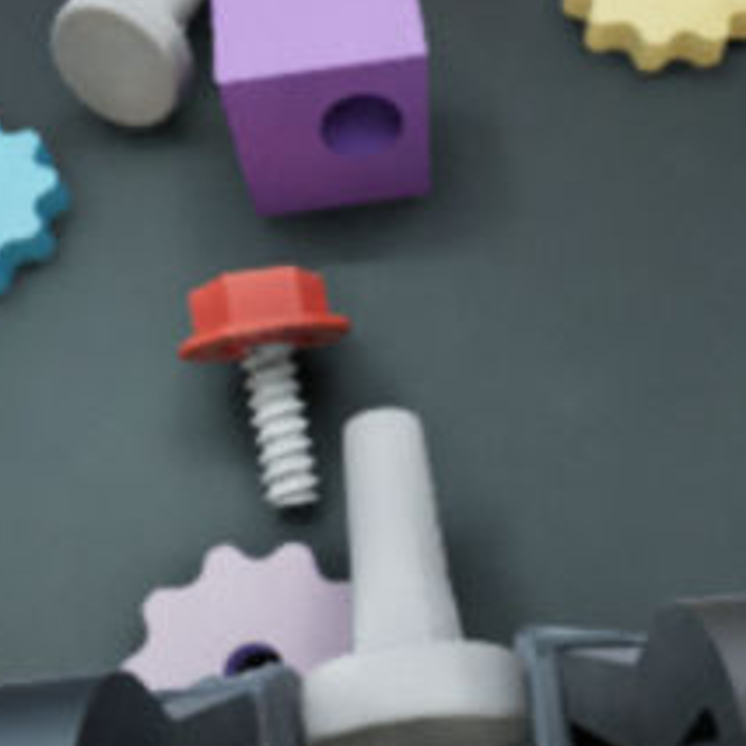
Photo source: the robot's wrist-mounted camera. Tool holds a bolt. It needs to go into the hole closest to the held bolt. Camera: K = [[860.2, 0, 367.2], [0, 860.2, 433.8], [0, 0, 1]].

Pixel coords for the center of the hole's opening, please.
(361, 126)
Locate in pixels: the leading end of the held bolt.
(382, 429)
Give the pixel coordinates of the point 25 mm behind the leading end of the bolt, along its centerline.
(397, 556)
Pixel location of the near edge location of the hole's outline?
(357, 94)
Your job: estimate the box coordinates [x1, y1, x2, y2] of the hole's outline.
[320, 94, 402, 156]
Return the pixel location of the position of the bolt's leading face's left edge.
(342, 434)
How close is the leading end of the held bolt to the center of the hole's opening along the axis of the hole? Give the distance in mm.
76 mm
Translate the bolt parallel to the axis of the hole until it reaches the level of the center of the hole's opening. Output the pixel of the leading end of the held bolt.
(343, 114)
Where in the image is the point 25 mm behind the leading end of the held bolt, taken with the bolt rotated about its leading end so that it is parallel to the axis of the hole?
(398, 562)
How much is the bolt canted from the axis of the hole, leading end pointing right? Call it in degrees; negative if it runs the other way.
0.2
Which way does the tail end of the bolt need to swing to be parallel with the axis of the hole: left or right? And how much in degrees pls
0.2° right
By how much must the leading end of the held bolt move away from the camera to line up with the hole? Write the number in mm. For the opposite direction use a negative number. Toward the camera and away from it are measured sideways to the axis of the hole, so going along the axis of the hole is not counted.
4
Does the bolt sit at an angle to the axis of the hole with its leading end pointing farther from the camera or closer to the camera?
Farther
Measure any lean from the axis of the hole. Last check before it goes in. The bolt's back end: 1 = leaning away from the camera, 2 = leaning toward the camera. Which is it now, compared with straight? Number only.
2
